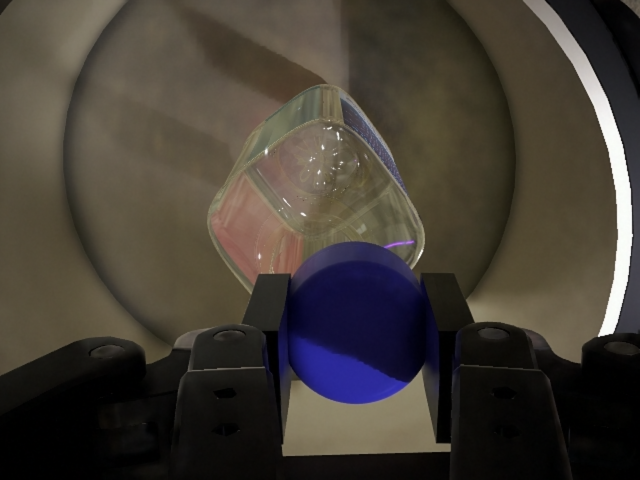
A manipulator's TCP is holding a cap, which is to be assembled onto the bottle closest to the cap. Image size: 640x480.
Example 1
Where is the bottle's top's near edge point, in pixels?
(313, 238)
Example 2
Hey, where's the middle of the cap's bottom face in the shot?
(353, 308)
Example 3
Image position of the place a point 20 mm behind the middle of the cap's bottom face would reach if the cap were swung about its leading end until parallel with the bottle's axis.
(357, 348)
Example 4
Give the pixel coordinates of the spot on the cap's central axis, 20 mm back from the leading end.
(357, 340)
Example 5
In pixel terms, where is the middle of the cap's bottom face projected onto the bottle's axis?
(313, 338)
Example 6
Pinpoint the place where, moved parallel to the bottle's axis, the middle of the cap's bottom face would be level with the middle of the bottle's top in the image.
(349, 258)
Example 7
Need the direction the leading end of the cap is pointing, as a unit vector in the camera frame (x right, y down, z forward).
[0.01, -0.22, 0.97]
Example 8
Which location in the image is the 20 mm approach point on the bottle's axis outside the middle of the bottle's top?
(313, 312)
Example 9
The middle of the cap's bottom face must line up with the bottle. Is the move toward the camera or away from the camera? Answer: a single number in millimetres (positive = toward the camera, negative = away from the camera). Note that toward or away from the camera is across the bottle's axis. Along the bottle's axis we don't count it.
-7
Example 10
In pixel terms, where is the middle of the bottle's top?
(314, 283)
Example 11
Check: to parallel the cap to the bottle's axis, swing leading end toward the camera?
yes
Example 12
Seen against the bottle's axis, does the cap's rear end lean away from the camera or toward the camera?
toward
